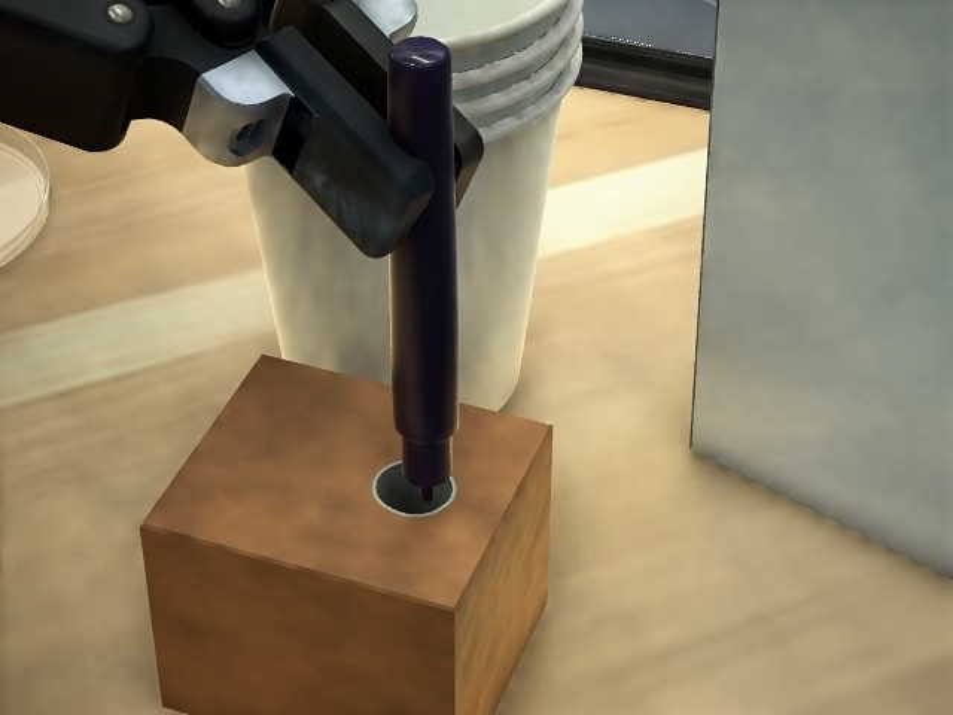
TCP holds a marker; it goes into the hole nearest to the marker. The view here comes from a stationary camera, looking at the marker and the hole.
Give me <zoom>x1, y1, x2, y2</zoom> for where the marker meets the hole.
<zoom>270, 250, 590, 570</zoom>
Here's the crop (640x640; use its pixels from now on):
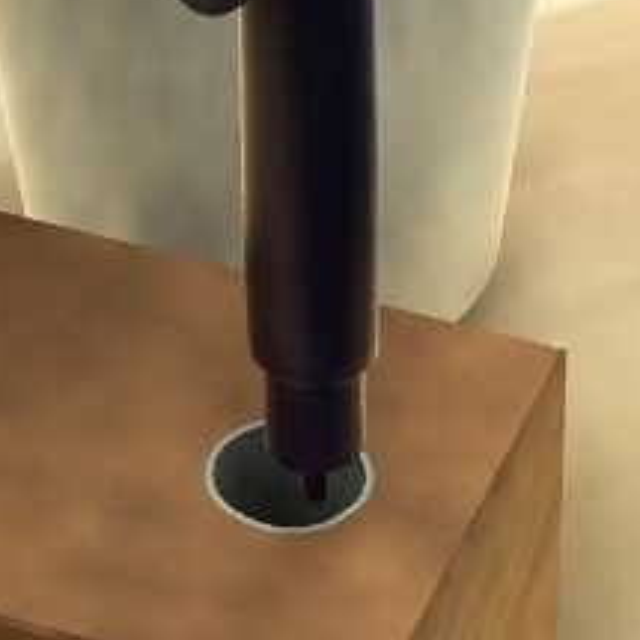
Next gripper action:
Move the marker 0.3 cm to the left and 0.5 cm away from the viewer. Then slide it straight in.
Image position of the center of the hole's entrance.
(289, 474)
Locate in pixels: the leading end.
(316, 500)
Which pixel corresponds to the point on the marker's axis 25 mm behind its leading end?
(310, 295)
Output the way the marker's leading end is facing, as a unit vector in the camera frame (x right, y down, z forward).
[0.01, 0.78, 0.62]
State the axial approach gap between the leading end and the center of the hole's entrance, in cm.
0.1
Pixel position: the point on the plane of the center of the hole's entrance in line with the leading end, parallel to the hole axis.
(316, 510)
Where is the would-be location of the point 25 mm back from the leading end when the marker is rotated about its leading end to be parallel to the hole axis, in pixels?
(313, 297)
